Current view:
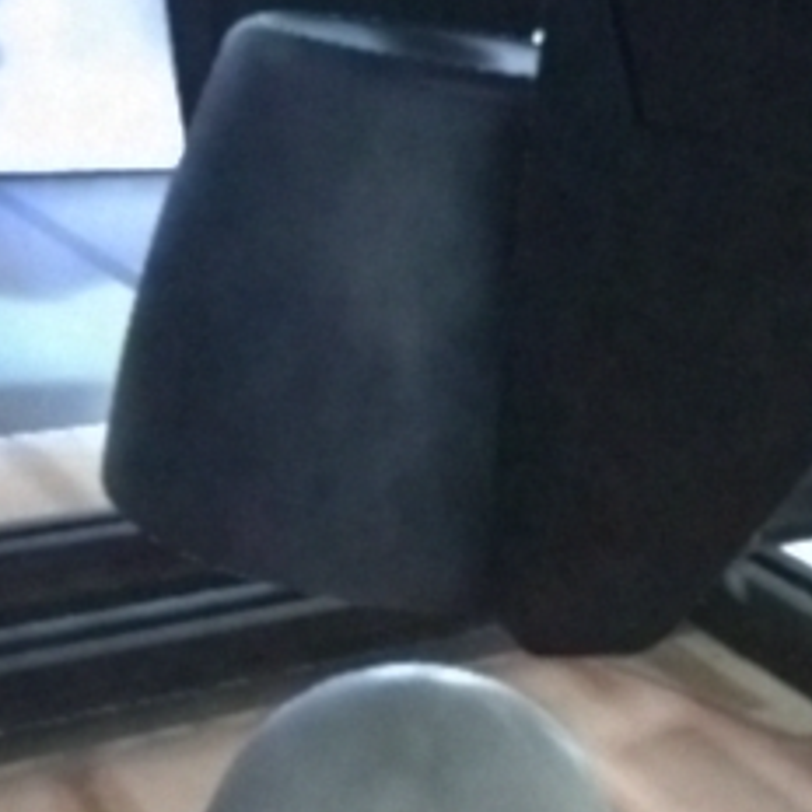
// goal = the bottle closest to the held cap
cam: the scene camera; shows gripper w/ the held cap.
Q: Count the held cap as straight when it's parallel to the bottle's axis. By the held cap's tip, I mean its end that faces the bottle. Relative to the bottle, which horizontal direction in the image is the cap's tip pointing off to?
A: Left

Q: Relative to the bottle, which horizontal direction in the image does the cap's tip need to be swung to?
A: Right

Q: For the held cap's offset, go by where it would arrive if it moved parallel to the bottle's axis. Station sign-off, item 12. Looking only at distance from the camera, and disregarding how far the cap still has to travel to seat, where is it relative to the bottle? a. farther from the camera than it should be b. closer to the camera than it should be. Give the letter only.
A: b

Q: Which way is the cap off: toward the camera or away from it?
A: Toward the camera, 3 mm.

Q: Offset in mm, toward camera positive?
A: 3 mm

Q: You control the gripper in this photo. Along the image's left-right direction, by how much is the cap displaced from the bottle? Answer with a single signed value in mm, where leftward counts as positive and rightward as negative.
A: -1 mm
